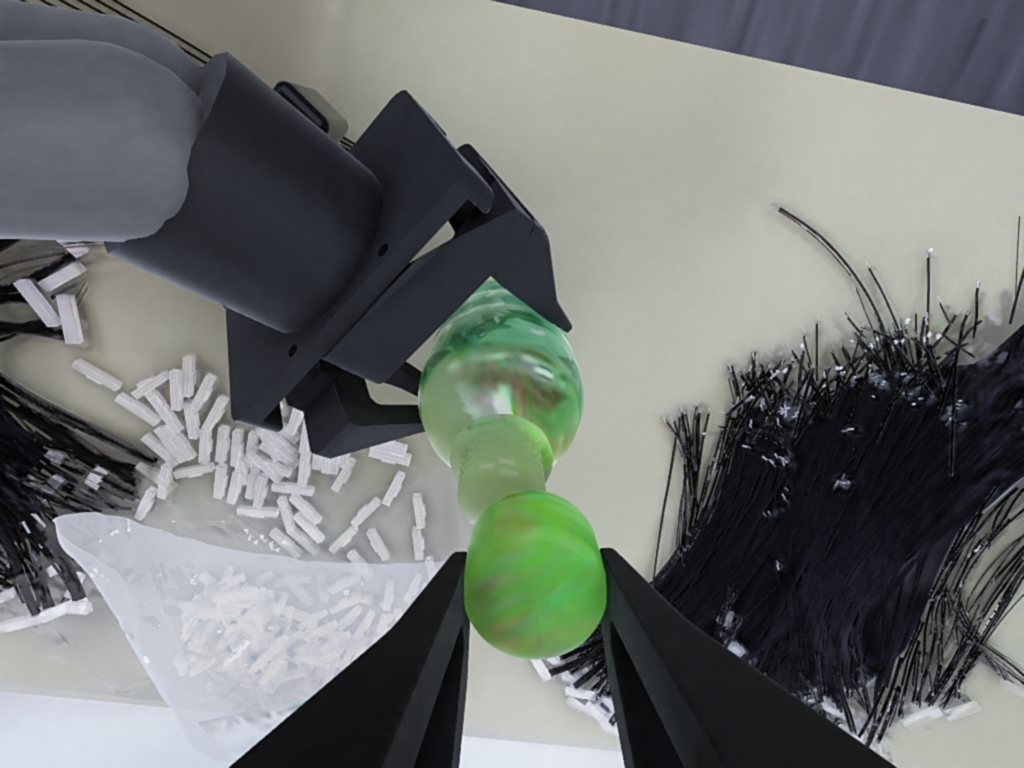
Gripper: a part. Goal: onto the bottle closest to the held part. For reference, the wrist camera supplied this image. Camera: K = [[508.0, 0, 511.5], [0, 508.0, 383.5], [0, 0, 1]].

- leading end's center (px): [532, 549]
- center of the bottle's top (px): [501, 495]
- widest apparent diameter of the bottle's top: 89 px
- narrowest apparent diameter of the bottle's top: 74 px
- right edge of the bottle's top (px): [546, 494]
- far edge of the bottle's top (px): [503, 532]
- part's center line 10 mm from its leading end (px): [533, 572]
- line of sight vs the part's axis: 28 deg
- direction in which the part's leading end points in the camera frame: [0.01, -0.18, 0.98]
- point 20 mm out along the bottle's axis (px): [501, 547]
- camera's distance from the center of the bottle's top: 14.1 cm
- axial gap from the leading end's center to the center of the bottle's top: 20 mm
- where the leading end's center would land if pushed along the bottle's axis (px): [528, 497]
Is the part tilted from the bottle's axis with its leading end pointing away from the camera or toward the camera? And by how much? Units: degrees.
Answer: away, 13 deg
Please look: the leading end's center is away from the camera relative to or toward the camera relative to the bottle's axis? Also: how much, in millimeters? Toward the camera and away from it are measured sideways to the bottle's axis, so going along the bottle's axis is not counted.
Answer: away, 1 mm
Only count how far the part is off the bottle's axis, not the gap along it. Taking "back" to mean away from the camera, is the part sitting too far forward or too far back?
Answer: too far back
